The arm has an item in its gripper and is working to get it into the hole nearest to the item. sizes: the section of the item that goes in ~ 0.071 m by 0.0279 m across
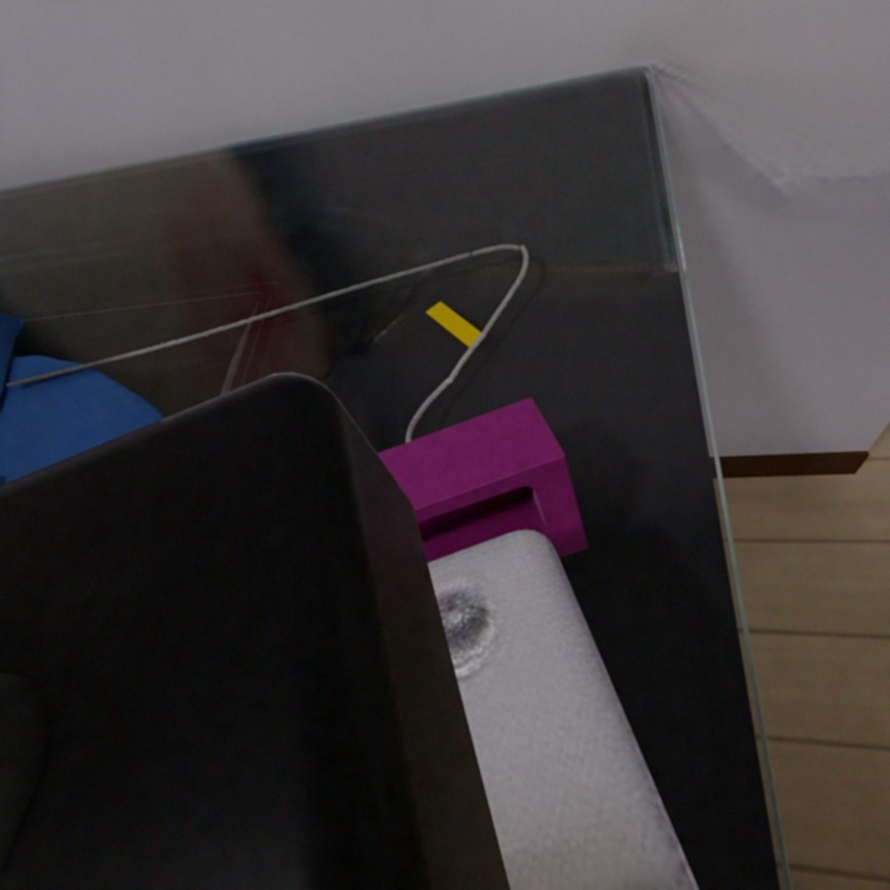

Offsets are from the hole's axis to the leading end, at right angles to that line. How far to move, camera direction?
16 mm away from the camera.

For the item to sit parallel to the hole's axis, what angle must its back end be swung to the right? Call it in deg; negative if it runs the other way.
0

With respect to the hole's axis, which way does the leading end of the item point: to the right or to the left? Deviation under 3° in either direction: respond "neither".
neither

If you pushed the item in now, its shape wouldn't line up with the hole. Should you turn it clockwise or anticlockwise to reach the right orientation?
Turn it clockwise.

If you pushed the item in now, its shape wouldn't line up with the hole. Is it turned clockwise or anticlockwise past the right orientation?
It's turned anticlockwise past it.

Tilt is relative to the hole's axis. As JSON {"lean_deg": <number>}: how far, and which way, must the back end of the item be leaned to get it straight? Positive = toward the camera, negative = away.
{"lean_deg": 5}

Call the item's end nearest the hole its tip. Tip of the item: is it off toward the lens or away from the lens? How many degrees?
Toward the lens, 5°

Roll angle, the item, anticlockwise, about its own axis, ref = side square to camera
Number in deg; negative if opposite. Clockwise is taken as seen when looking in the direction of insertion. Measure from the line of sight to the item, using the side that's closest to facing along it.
10
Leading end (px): [456, 572]
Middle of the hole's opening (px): [456, 539]
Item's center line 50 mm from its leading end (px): [487, 706]
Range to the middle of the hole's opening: 24.8 cm
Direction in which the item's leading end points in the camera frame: [-0.17, -0.61, 0.78]
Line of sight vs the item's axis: 51°
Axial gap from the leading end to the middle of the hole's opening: 33 mm
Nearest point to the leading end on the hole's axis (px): [471, 599]
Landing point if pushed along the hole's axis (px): [442, 513]
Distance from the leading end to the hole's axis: 16 mm
